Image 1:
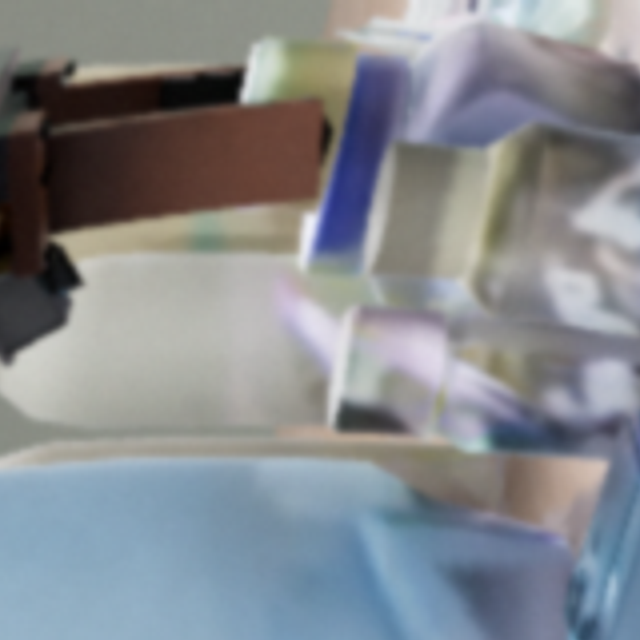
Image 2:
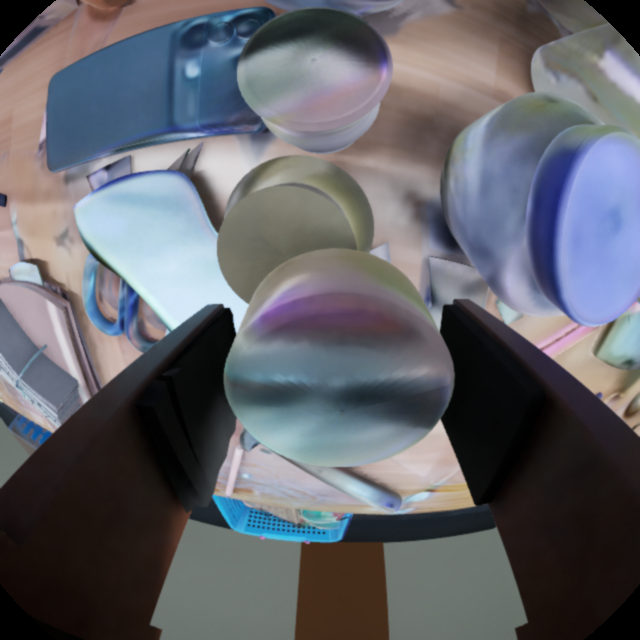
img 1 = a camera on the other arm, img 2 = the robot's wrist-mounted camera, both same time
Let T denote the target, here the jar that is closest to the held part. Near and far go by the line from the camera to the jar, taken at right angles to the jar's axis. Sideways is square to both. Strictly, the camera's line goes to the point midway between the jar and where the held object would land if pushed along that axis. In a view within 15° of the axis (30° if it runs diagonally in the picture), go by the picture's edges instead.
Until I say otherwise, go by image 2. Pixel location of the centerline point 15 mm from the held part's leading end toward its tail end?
(338, 384)
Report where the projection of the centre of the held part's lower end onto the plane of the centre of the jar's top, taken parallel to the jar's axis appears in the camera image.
(336, 315)
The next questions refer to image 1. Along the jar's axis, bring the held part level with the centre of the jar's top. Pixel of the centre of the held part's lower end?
(391, 131)
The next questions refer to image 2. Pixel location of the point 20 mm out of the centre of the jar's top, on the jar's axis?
(271, 284)
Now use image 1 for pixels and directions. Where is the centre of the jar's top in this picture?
(379, 207)
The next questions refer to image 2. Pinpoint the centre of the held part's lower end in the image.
(337, 342)
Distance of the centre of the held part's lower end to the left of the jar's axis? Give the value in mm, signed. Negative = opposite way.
-16.6
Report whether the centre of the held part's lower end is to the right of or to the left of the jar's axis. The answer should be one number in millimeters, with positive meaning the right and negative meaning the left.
16.6
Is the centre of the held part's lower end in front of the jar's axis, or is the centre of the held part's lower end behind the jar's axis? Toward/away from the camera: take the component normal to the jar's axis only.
Behind
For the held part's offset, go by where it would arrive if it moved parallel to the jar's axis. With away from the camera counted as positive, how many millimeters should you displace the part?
-16.0 mm
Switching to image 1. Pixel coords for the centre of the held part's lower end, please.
(334, 127)
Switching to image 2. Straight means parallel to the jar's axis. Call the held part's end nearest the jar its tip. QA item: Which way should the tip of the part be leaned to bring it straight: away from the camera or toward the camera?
The tip should be leaned 2° away from the camera.
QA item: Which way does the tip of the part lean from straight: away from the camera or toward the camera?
The tip leans 2° toward the camera.
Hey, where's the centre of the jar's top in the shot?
(285, 255)
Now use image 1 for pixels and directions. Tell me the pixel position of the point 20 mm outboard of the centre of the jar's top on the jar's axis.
(294, 203)
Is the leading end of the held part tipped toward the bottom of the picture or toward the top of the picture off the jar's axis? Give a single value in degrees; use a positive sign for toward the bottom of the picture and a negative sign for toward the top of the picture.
2
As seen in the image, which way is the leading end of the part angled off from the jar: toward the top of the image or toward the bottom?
bottom
